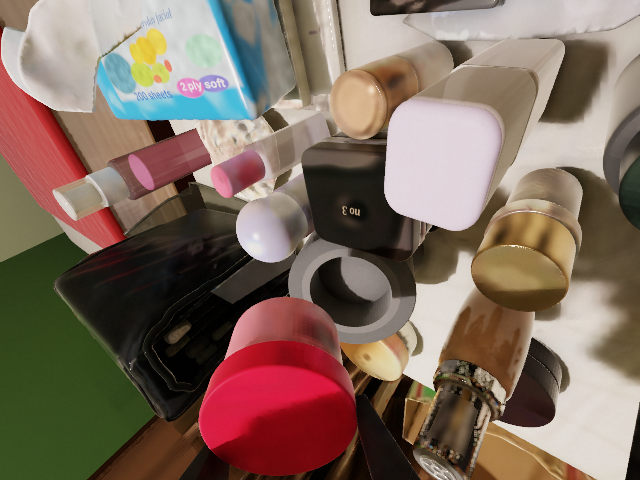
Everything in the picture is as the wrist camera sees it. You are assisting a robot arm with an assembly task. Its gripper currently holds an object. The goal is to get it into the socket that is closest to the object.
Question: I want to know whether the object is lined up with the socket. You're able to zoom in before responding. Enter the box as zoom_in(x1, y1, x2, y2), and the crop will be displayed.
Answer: zoom_in(130, 130, 450, 450)
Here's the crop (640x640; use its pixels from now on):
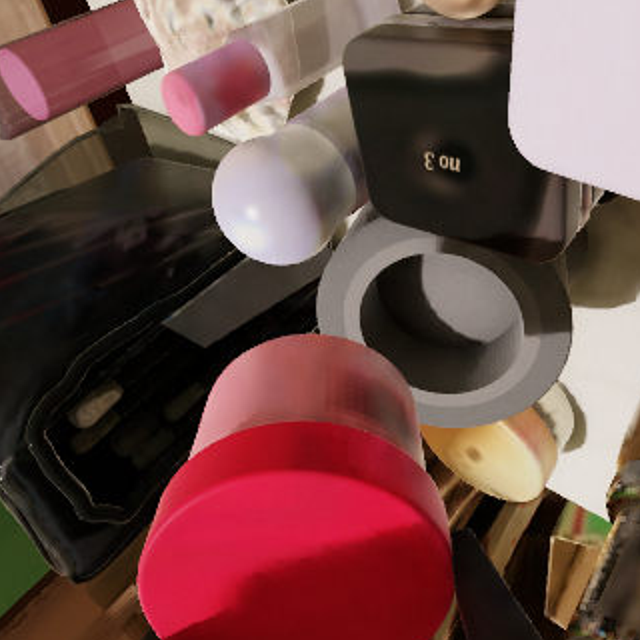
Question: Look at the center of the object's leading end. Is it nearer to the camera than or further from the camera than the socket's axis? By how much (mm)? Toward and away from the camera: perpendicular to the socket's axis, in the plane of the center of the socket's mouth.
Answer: Nearer, 4.5 mm
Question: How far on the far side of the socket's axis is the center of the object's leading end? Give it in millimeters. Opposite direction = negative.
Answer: -4.5
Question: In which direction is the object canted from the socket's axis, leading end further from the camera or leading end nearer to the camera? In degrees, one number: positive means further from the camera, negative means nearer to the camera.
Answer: 5
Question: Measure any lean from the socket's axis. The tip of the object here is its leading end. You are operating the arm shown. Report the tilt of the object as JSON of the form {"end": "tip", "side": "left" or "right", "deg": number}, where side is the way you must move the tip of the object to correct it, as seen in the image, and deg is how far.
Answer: {"end": "tip", "side": "right", "deg": 14}
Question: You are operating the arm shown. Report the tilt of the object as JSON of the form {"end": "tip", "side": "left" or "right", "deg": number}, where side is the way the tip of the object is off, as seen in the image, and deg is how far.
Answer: {"end": "tip", "side": "left", "deg": 14}
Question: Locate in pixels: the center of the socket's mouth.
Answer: x=439, y=326
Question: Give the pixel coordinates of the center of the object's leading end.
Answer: x=312, y=419
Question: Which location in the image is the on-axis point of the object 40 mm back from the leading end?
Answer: x=300, y=573
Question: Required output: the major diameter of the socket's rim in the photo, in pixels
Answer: 166 px
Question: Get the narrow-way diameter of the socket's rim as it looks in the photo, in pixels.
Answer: 138 px
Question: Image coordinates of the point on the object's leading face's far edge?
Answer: x=292, y=496
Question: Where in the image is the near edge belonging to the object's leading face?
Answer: x=335, y=333
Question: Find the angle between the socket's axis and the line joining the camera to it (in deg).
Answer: 34°
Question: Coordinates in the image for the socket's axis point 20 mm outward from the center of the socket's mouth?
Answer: x=430, y=364
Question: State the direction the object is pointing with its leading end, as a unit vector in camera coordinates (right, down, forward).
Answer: [-0.05, -0.39, 0.92]
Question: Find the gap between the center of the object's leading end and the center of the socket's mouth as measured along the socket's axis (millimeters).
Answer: 61.4 mm
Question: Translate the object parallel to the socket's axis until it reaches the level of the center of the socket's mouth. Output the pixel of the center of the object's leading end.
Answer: x=370, y=290
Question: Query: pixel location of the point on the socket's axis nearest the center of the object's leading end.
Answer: x=406, y=469
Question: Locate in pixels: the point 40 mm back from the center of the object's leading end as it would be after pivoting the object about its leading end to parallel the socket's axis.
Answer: x=244, y=571
